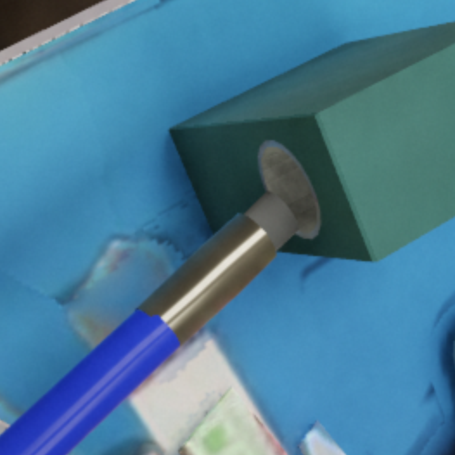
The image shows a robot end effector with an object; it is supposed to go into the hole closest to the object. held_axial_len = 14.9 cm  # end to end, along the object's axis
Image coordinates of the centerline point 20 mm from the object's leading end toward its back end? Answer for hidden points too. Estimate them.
x=192, y=295

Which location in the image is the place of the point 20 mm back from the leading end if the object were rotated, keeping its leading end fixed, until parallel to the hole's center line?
x=176, y=268

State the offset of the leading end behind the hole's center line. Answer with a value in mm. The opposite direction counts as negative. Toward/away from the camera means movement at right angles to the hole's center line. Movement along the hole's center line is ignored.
-0.5

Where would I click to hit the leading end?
x=282, y=211

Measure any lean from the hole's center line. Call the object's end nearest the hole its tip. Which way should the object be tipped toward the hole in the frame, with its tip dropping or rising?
dropping

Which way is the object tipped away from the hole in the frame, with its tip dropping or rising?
rising

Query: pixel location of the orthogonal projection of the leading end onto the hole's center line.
x=273, y=198

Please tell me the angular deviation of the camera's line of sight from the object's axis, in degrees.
69

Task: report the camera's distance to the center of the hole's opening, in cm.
19.4 cm

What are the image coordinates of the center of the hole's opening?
x=288, y=190

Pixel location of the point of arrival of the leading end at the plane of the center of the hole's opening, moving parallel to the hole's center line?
x=297, y=203

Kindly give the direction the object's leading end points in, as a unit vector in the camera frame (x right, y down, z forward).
[0.69, -0.64, 0.33]
